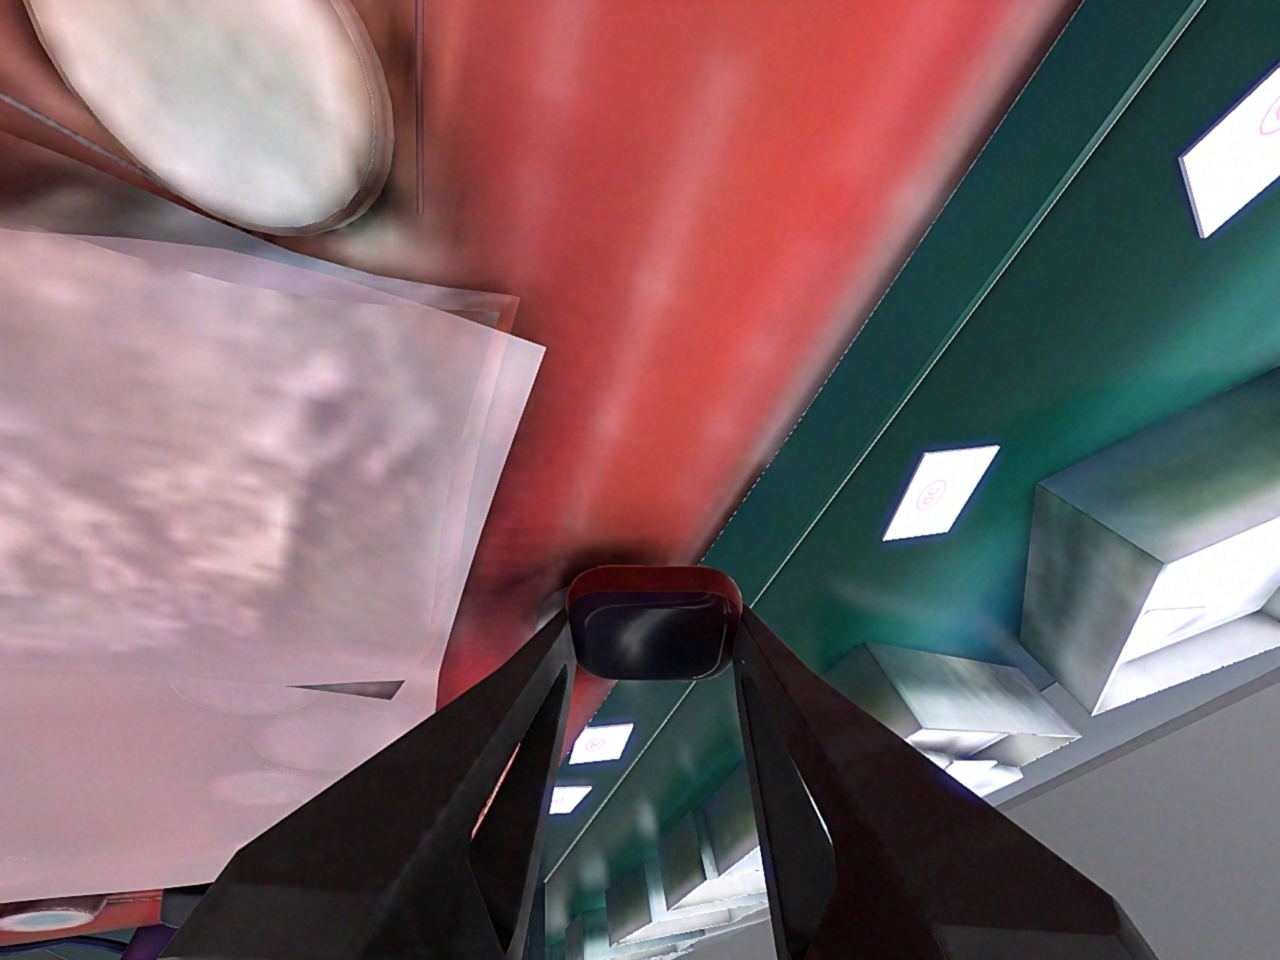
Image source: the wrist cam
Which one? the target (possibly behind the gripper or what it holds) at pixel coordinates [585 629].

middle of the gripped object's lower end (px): (653, 606)
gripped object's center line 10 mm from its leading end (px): (653, 639)
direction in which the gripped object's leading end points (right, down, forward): [0.02, -0.58, 0.81]
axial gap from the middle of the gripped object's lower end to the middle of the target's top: 7.4 mm
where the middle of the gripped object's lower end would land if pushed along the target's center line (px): (648, 585)
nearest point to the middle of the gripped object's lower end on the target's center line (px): (587, 651)
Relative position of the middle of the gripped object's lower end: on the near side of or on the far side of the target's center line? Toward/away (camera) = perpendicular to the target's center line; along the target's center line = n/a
near side
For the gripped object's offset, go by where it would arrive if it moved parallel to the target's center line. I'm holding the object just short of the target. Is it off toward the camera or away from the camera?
It's off toward the camera.
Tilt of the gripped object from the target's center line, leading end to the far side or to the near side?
far side
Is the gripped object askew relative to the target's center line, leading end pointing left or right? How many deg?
11.4° right
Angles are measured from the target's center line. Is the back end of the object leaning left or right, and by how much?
Left, 11.4°
